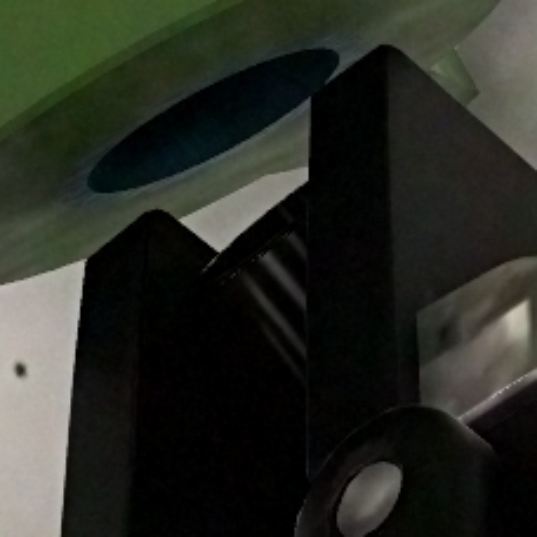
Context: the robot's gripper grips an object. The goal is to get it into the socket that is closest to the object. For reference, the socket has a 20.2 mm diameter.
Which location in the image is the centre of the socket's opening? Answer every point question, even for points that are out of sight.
(215, 121)
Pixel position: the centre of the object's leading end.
(271, 223)
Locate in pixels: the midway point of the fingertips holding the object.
(327, 228)
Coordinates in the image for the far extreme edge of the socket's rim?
(229, 149)
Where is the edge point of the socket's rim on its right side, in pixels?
(339, 55)
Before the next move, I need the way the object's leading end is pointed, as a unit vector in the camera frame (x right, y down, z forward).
[-0.62, -0.78, -0.07]
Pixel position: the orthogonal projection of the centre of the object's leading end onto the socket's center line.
(269, 224)
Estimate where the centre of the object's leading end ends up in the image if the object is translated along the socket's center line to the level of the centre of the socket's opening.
(217, 121)
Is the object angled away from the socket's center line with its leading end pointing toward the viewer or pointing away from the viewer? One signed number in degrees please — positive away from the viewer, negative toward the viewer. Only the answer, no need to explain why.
-17.6
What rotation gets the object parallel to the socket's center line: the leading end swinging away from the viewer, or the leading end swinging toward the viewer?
away
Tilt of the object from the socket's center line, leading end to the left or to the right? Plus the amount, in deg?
10.9 degrees left
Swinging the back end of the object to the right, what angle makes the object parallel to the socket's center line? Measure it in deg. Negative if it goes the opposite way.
-10.9
